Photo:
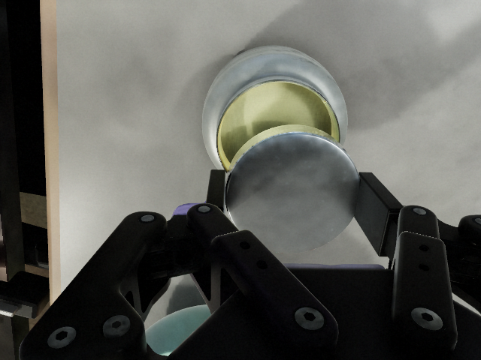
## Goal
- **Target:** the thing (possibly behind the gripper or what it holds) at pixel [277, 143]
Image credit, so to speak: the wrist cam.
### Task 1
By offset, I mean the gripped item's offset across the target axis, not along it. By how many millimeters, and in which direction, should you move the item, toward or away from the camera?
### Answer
23.5 mm toward the camera
